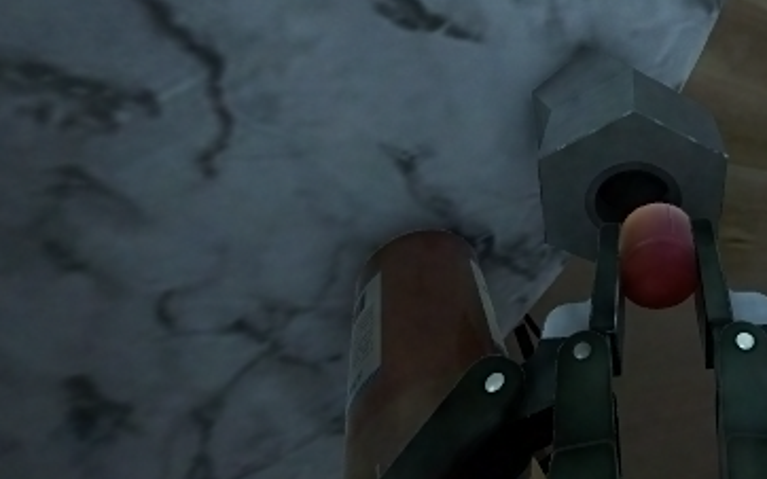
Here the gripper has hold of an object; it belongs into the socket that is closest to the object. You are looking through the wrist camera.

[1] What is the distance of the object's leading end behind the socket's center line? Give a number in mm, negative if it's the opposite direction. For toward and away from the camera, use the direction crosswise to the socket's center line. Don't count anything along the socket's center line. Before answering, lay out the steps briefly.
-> Leading end at x=657, y=236, socket at x=633, y=202
Gap along the axis ≈ 18.7 mm
Pushed straight in, it lands at x=653, y=199
Its miss has a component of 1.2 px toward the viewer
Scale that way ≈ 2.18 px/mm
Offset = 1.2 / 2.18 = 0.6 mm
Answer: -0.6
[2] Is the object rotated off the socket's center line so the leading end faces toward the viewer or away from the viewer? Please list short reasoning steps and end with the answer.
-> Leading end at x=657, y=236
10 mm back along its center line: x=659, y=255
If it were straight, that would be at x=659, y=259
The difference has a component of 3.6 px toward the viewer
At about 2.41 px/mm, that's 3.6 / 2.41 = 1.5 mm
Its tail end leans asin(1.5 / 10) = 9° that way, so its leading end points away from the viewer
Answer: away
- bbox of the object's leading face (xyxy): [619, 202, 694, 268]
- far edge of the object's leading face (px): x=658, y=268
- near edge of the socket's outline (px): x=630, y=170
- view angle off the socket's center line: 39°
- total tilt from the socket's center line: 9°
